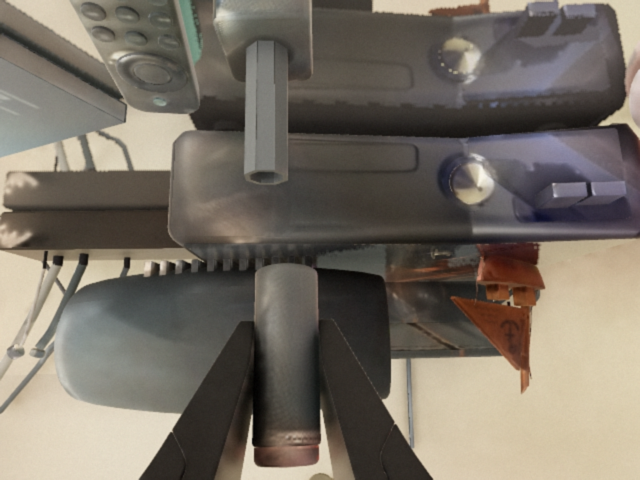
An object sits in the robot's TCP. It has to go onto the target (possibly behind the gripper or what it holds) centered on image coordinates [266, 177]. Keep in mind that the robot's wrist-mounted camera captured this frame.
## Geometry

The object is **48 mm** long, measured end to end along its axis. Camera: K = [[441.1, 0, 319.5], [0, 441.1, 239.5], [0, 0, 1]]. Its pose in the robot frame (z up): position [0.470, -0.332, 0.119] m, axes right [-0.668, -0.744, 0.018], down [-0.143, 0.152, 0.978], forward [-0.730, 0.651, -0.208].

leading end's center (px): (286, 274)
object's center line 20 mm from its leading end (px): (286, 347)
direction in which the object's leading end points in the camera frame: [-0.03, -0.91, 0.42]
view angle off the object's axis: 70°
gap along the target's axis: 27.4 mm
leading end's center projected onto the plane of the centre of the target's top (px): (286, 180)
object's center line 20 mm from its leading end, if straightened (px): (286, 348)
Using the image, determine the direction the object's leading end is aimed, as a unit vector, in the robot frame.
[-0.15, 0.16, -0.98]
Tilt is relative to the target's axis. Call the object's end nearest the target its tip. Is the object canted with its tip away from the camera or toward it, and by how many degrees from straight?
Tip away from the camera, 13°
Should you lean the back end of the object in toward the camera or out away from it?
away
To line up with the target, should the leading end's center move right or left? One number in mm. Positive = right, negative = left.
-5.7
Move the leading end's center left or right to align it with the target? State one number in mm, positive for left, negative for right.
5.7
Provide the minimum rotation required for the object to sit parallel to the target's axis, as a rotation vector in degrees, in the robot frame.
[-9, -9, 0]
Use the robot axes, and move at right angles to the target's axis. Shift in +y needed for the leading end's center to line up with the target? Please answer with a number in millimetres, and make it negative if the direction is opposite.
2.0
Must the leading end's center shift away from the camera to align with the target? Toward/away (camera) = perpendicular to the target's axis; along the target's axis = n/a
no
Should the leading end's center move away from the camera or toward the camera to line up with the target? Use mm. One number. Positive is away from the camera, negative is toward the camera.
-2.5
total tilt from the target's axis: 13°
